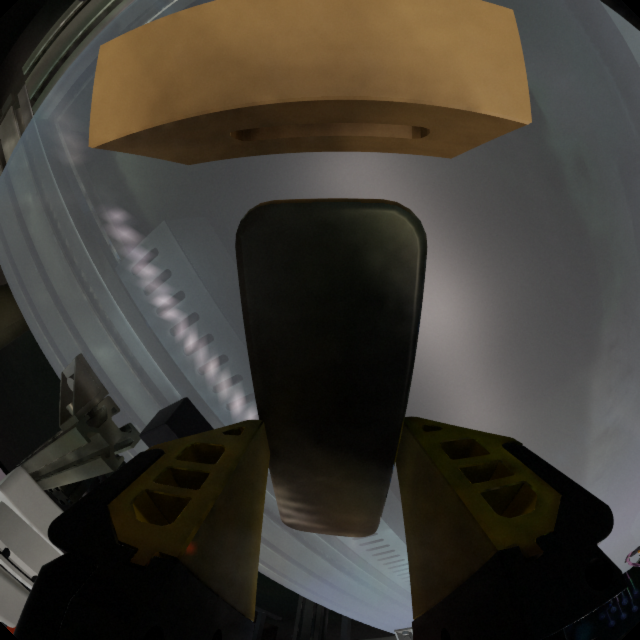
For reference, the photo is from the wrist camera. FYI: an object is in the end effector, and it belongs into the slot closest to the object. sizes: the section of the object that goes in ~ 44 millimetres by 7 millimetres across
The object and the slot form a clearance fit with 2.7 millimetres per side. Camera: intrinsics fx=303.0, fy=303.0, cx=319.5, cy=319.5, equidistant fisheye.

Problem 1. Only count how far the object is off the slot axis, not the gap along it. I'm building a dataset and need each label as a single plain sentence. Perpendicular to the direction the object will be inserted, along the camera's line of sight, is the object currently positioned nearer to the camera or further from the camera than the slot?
It is positioned nearer to the camera.

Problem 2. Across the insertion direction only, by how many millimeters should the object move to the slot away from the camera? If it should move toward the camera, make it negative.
+9.0 mm

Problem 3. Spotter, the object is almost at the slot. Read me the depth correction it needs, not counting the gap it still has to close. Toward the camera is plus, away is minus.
-9.0 mm

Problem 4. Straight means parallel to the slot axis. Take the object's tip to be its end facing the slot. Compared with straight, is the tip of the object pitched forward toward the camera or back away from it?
The tip is pitched forward toward the camera.
